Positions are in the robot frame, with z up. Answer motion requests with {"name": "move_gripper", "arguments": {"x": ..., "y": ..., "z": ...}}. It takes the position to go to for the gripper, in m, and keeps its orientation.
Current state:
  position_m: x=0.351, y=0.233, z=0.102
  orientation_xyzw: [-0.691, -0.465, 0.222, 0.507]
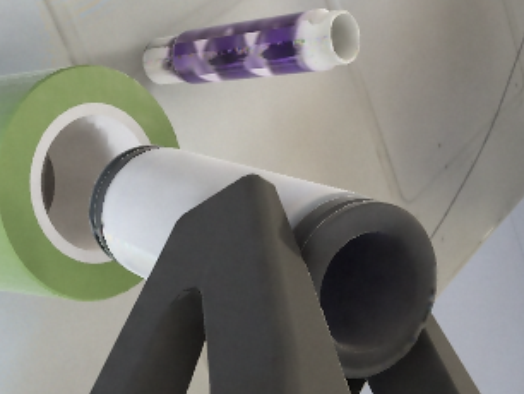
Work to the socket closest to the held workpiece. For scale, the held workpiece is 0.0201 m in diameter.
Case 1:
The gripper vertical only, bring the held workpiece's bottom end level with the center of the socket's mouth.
{"name": "move_gripper", "arguments": {"x": 0.351, "y": 0.233, "z": 0.089}}
